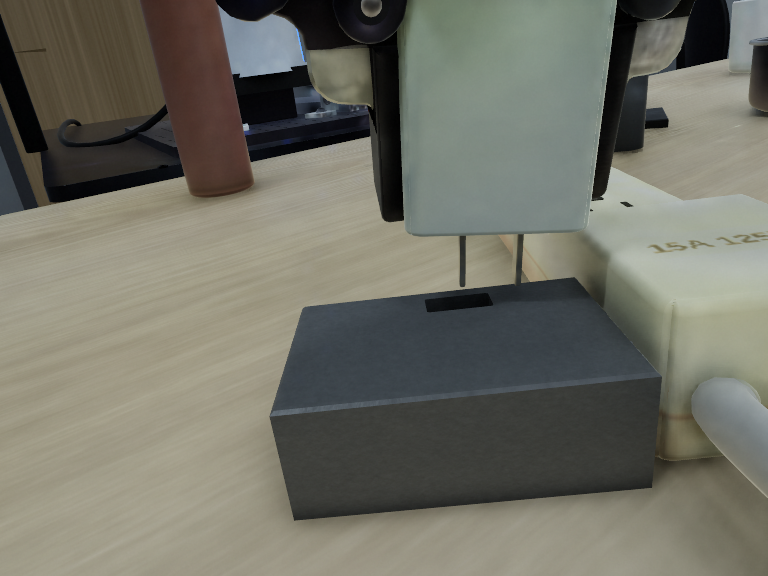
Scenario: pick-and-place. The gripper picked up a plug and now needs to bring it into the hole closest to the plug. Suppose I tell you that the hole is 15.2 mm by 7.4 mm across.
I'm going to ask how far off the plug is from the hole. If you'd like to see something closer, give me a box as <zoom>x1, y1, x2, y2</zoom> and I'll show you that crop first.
<zoom>380, 60, 660, 340</zoom>
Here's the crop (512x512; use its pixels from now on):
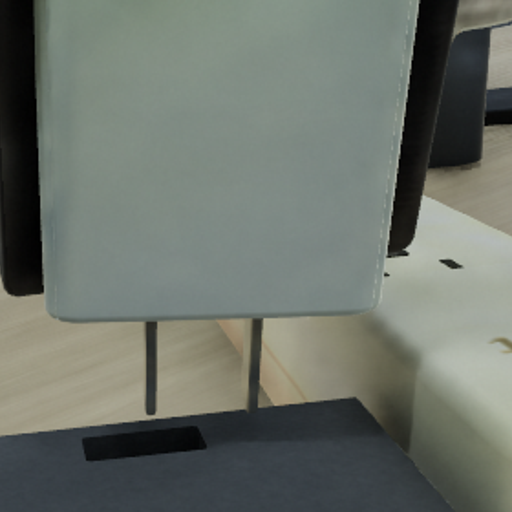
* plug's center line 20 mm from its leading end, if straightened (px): [192, 253]
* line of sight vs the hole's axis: 65°
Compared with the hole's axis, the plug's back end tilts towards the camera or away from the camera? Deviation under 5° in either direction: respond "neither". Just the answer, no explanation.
neither
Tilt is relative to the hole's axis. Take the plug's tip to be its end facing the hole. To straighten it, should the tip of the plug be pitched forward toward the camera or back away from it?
The tip should be pitched forward toward the camera.
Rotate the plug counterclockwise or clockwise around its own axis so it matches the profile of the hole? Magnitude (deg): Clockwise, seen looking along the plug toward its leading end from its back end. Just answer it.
6° counterclockwise
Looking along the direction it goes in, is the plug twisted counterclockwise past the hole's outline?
No.
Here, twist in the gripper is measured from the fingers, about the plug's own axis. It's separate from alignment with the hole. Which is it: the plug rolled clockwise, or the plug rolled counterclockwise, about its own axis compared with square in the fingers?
clockwise
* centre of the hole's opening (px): [142, 443]
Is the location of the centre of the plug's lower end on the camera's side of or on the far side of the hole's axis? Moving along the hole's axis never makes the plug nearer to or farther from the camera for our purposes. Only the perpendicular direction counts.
far side
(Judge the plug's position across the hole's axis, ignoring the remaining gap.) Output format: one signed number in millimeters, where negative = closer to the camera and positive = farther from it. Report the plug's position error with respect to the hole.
4
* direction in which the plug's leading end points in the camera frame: [0.07, 0.89, 0.45]
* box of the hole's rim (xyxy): [81, 425, 208, 462]
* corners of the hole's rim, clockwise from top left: [81, 438], [197, 425], [208, 449], [85, 462]
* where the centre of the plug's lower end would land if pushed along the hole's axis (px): [200, 426]
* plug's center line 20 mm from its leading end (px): [202, 255]
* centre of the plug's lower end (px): [199, 405]
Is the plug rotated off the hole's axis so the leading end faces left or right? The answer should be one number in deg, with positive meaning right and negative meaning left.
-3
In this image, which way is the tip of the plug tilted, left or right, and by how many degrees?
Left, 3 degrees
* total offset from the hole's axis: 9 mm
